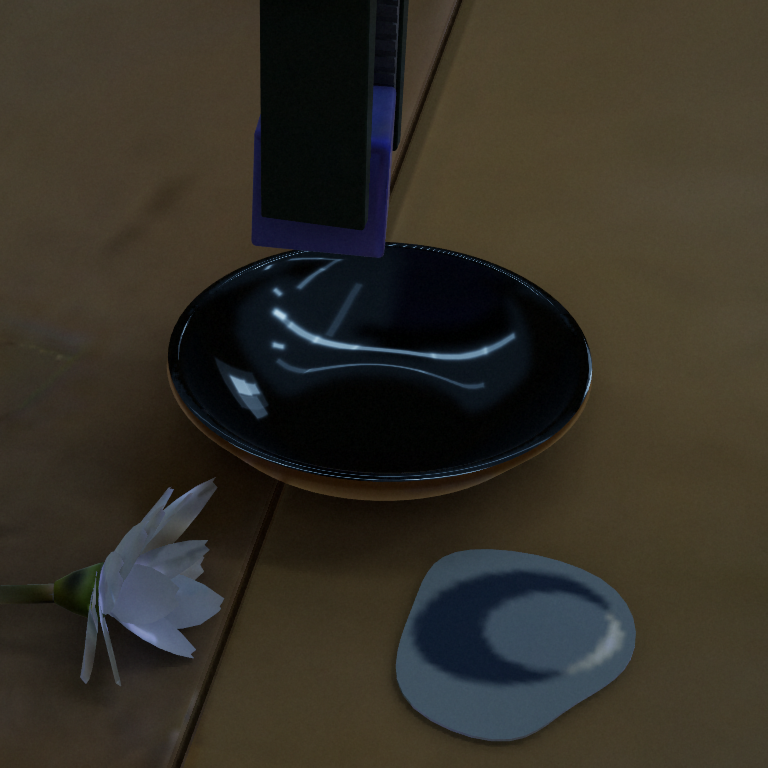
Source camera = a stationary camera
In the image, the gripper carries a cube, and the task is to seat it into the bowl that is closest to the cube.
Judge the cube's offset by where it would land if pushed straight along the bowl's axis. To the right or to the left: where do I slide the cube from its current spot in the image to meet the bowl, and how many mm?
To the right, 15 mm
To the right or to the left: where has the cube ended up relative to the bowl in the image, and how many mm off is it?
To the left, 15 mm
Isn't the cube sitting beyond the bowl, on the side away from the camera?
Yes
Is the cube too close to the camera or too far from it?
Too far
